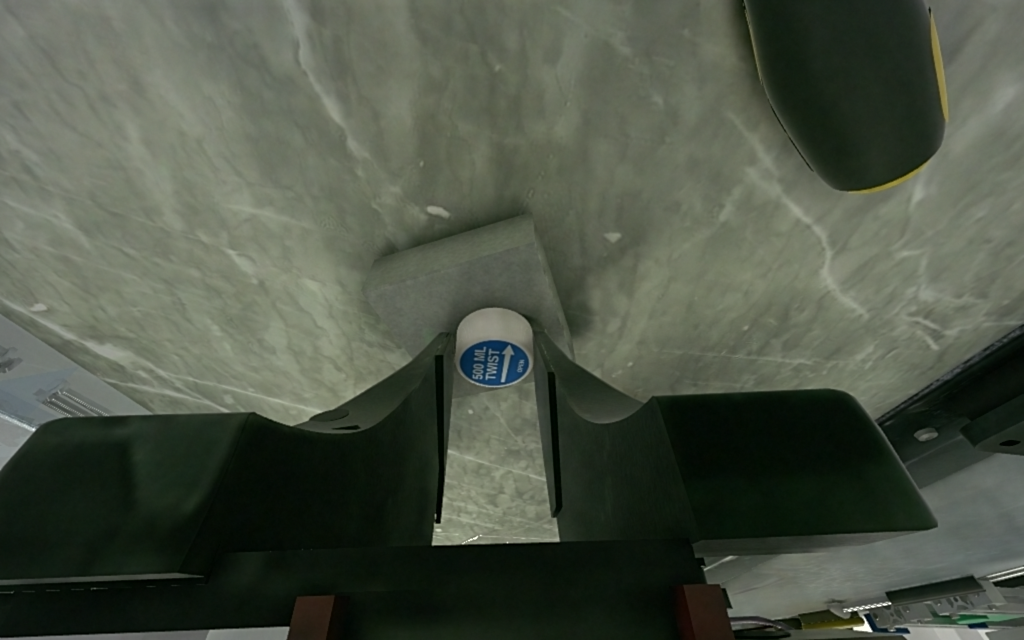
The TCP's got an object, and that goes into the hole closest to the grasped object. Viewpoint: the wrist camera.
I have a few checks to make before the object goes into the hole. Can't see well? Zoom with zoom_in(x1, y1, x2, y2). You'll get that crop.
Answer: zoom_in(430, 240, 610, 420)
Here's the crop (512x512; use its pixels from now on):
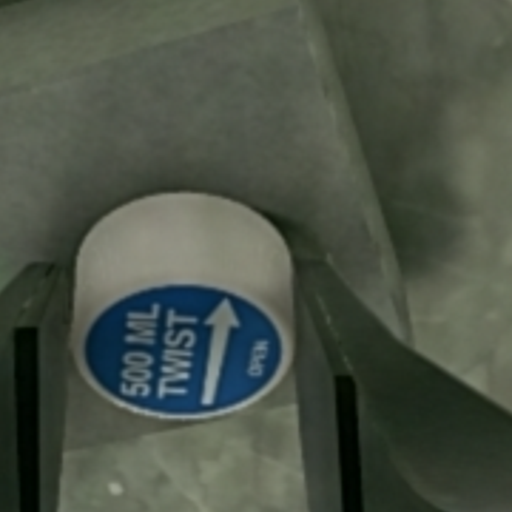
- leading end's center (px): (184, 272)
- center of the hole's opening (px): (227, 286)
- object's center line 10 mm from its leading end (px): (183, 326)
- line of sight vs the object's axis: 45°
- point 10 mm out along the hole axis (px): (228, 338)
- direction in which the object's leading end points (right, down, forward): [-0.02, -0.68, 0.74]
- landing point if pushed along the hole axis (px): (184, 259)
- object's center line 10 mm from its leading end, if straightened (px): (182, 326)
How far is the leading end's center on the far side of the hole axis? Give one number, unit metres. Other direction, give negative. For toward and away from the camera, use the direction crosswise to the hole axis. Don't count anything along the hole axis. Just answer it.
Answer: -0.005
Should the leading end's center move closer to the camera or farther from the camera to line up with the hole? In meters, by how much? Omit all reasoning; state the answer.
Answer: 0.005 m farther
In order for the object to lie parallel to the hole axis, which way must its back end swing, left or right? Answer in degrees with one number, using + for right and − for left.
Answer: -1
